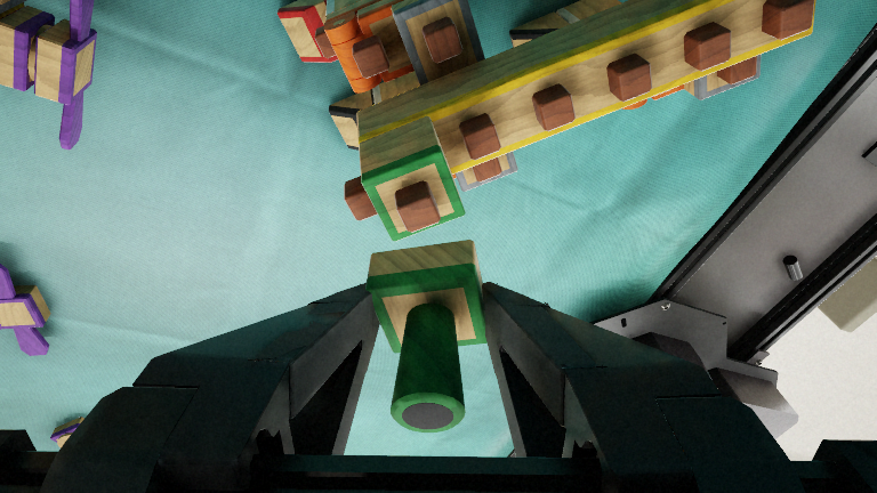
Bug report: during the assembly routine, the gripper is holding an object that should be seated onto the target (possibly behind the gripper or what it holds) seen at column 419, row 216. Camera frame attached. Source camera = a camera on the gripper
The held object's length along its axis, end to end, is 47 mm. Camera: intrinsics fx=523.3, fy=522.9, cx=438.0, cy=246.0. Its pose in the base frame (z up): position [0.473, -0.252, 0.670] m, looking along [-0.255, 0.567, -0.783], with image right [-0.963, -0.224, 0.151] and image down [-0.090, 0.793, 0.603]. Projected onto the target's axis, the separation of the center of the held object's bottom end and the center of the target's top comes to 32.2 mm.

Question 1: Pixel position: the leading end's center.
(431, 279)

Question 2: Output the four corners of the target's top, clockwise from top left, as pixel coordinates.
(396, 209), (429, 196), (441, 222), (409, 235)

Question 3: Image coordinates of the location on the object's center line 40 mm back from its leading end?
(428, 391)

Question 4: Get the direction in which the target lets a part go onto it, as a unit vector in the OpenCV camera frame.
[-0.15, -0.60, 0.78]

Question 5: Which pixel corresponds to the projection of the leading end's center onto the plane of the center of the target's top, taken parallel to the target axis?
(419, 222)

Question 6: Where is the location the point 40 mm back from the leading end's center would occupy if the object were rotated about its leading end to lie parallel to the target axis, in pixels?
(453, 381)

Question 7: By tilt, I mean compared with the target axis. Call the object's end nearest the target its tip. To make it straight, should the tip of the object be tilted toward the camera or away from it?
The tip should be tilted 4° away from the camera.

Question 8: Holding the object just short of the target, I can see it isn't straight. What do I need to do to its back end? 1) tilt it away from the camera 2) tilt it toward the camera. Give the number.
2

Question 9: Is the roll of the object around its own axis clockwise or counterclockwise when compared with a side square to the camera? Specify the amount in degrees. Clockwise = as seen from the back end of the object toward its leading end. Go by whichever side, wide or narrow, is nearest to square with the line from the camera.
counterclockwise, 13 deg

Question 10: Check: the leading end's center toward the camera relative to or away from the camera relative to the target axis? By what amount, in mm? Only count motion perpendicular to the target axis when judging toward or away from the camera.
away, 2.6 mm

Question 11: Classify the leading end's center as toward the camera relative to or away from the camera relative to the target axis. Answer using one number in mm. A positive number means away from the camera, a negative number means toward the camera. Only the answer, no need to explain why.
2.6

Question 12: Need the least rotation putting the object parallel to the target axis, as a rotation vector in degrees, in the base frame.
[7, -8, 0]

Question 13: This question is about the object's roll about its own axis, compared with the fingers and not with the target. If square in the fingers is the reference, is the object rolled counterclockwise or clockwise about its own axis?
counterclockwise

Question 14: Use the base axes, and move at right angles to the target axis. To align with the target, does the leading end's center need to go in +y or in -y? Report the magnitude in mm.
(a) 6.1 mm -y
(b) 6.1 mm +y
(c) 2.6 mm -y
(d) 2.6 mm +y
c

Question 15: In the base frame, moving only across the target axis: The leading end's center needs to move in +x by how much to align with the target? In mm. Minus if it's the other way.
0.5

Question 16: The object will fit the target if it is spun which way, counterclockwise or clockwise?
counterclockwise

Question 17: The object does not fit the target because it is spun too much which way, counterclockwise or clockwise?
clockwise

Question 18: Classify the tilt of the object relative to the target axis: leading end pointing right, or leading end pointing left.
right

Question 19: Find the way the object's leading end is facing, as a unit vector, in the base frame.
[-0.14, -0.13, -0.98]

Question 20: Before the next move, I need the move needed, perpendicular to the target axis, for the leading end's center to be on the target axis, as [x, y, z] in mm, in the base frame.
[0.5, -2.6, 0.0]
